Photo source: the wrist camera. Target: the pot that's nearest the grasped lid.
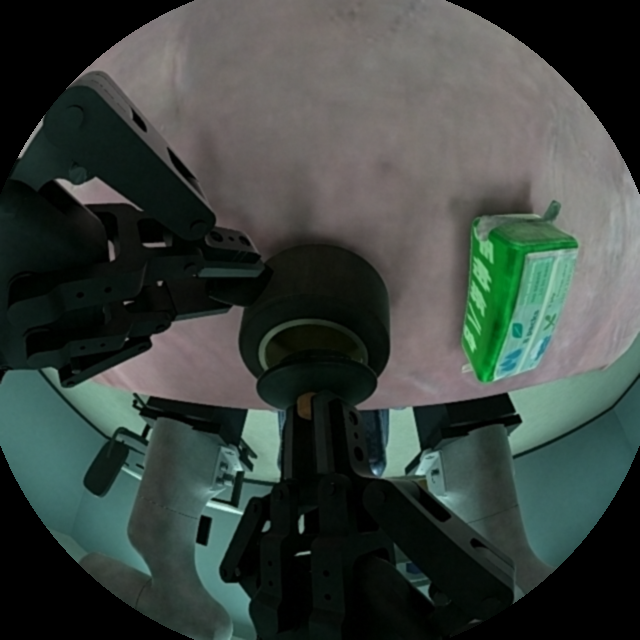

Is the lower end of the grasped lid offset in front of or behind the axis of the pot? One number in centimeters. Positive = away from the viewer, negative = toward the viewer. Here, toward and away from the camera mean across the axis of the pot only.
-0.03
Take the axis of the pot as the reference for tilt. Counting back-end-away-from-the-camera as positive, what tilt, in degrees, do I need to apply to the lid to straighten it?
-9 degrees
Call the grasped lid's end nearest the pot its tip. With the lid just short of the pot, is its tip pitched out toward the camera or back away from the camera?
Out toward the camera
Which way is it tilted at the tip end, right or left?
left
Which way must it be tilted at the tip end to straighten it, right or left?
right
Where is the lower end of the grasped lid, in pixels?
[316, 371]
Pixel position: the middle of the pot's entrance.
[312, 362]
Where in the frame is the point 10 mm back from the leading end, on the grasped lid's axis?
[317, 387]
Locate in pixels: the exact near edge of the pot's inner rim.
[315, 323]
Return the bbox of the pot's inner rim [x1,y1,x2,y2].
[265, 324, 362, 390]
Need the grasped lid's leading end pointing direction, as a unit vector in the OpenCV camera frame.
[-0.06, -0.74, 0.67]
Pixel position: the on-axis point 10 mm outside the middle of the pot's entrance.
[311, 376]
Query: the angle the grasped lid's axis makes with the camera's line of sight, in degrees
60°
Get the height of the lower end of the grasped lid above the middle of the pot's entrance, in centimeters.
0.62 cm
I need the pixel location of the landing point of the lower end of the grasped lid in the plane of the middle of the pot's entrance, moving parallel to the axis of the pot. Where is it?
[316, 362]
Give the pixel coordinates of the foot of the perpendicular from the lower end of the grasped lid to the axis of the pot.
[311, 371]
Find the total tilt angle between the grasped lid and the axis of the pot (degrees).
11°
